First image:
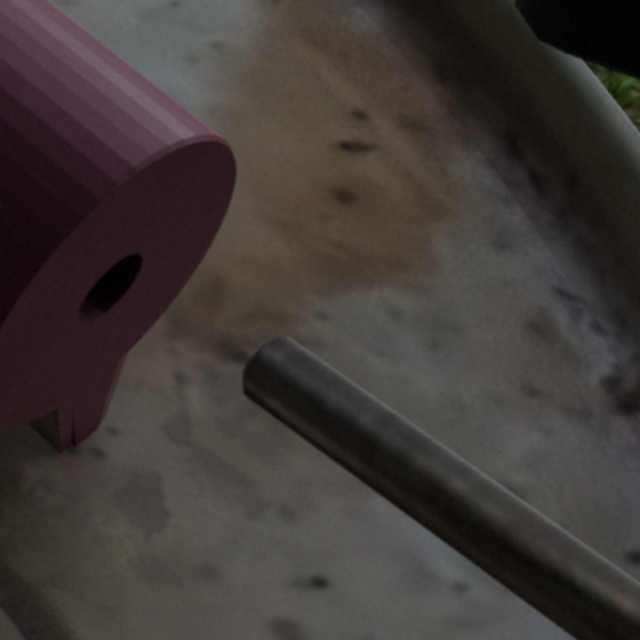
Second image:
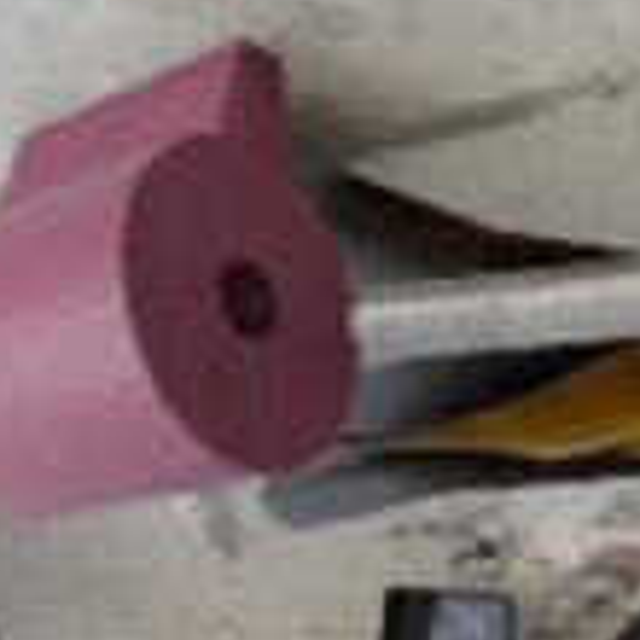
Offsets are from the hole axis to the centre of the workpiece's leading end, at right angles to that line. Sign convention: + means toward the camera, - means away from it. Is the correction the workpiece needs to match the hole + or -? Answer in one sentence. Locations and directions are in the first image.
The correction is -.
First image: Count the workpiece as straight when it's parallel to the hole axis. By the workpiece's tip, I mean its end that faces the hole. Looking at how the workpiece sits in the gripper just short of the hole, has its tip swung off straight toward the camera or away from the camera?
Its tip has swung 9° away from the camera.
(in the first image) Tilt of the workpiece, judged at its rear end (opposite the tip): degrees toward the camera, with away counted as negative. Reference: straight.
9°
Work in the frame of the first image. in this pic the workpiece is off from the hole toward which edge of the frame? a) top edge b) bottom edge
a
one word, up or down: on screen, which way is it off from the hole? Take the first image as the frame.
up
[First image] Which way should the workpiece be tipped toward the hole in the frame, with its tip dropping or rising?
rising
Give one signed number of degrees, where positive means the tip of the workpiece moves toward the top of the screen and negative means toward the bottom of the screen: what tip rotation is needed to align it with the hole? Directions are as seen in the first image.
3
